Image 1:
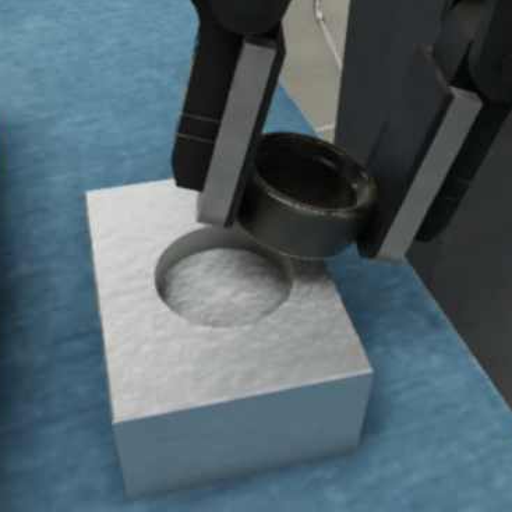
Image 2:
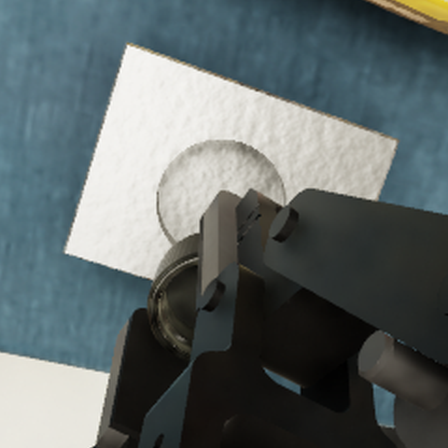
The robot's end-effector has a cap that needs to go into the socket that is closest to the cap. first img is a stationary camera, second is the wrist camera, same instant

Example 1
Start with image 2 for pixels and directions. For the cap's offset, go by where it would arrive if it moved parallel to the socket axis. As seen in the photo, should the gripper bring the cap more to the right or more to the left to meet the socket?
It should bring it more to the right.

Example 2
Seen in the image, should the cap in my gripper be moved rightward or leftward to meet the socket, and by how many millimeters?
Rightward, 1 mm

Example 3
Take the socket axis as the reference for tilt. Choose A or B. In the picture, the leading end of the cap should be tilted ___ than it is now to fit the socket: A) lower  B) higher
A

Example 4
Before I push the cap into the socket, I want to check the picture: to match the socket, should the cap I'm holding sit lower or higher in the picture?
higher

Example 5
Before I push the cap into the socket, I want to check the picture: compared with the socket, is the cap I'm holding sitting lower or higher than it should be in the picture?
lower

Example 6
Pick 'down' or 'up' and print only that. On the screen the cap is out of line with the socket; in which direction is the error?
down

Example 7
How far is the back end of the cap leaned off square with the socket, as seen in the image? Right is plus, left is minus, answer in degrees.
-3°

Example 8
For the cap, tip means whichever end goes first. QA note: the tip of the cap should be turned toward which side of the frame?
Left
